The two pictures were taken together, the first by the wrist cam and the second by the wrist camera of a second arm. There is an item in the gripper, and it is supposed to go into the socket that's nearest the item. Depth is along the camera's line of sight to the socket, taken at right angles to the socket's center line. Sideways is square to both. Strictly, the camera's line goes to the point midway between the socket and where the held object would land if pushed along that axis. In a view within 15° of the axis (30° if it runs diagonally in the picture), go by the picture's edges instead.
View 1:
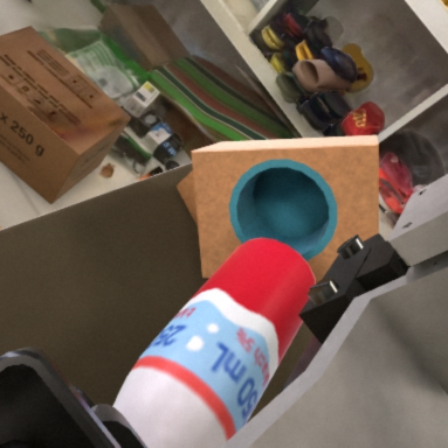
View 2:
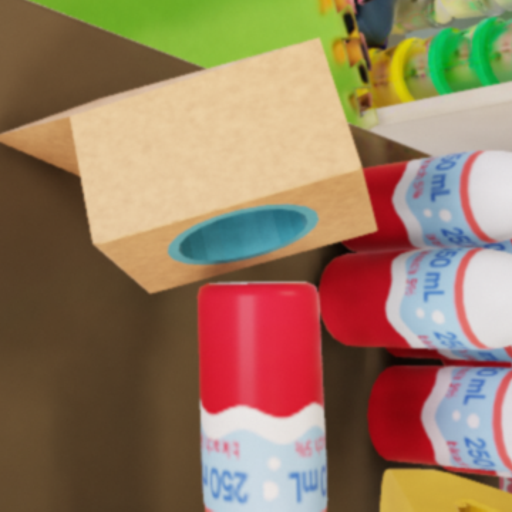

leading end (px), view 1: [275, 273]
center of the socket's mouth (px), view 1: [281, 213]
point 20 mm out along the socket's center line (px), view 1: [273, 224]
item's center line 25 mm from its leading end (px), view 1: [252, 305]
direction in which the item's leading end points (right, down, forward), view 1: [0.49, -0.45, 0.74]
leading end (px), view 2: [257, 282]
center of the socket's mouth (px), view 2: [243, 236]
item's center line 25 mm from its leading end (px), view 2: [259, 349]
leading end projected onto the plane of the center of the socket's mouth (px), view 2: [251, 259]
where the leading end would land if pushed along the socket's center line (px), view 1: [279, 266]
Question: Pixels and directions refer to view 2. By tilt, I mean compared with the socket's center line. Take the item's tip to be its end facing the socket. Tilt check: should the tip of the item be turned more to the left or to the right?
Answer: left
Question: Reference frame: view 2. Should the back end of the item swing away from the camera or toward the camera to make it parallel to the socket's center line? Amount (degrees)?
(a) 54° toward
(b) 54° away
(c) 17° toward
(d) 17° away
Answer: c
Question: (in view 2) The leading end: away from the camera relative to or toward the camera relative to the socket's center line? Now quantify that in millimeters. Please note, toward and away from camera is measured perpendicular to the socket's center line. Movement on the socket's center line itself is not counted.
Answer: 29 mm away
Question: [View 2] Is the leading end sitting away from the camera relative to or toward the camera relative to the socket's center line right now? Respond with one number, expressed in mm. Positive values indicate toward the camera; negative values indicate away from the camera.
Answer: -29
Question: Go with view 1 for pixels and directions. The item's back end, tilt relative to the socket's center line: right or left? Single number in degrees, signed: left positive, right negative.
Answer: 4
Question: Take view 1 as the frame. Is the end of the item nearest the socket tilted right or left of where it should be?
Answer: right
